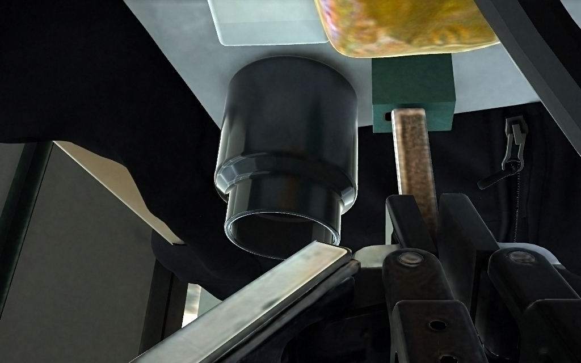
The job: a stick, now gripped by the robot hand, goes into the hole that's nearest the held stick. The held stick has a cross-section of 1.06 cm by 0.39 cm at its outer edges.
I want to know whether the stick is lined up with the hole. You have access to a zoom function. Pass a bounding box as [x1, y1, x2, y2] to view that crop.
[310, 90, 470, 250]
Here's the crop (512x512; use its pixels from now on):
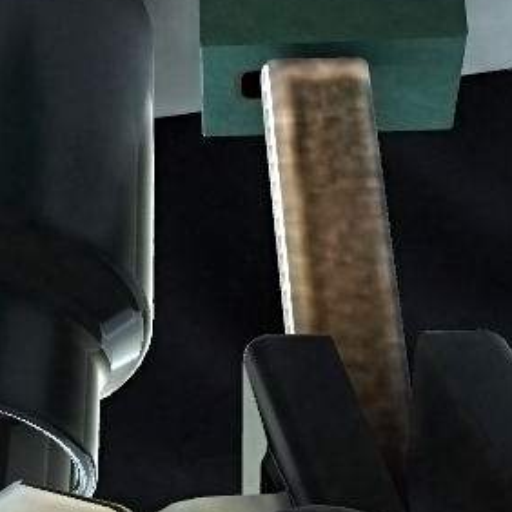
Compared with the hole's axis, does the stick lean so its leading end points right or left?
Left
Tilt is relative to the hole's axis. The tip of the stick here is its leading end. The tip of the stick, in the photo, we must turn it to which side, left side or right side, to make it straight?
right
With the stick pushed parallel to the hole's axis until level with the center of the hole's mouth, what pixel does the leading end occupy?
[312, 56]
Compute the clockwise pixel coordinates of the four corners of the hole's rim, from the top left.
[241, 71], [355, 67], [353, 95], [241, 99]
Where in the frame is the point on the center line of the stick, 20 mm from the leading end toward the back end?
[332, 235]
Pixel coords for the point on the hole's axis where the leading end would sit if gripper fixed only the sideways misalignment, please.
[297, 93]
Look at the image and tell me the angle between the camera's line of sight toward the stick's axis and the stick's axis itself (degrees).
54.8
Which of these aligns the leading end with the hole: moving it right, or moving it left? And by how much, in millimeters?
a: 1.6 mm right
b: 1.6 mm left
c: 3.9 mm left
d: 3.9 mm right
b
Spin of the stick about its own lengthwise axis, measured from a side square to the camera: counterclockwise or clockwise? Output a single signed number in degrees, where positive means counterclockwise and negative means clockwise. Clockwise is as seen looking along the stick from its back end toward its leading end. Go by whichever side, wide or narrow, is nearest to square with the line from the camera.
-10.1
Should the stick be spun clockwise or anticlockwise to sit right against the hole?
anticlockwise
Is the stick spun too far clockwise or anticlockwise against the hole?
clockwise
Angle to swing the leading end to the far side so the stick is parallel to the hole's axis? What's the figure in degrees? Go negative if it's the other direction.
1.7
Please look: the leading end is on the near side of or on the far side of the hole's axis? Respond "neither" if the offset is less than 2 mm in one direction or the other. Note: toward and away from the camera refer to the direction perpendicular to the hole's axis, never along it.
Near side
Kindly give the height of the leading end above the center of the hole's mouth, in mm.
1.2
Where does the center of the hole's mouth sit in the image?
[297, 83]
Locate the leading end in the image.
[313, 65]
